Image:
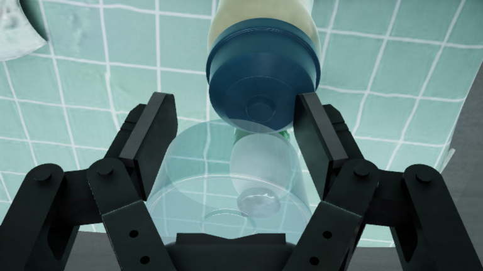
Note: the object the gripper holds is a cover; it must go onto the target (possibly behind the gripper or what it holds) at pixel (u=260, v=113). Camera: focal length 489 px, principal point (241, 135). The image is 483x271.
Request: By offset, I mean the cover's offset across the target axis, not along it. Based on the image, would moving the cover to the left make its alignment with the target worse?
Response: Yes
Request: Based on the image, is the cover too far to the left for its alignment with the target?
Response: Yes
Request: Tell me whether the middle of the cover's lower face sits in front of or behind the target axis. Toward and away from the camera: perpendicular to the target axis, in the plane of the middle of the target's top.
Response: behind
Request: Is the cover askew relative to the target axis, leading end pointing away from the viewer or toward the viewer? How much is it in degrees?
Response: 1 degree away
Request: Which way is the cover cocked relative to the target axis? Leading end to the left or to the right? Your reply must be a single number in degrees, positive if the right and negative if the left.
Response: -1
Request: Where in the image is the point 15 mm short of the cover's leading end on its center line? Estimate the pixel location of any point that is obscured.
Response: (229, 202)
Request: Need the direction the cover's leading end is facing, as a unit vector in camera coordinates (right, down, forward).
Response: [0.04, -0.70, 0.72]
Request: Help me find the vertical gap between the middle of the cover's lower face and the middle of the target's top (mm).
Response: 27.2
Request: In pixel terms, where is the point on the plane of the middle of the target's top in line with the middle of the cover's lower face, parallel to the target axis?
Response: (237, 116)
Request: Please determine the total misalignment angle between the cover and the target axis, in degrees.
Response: 1
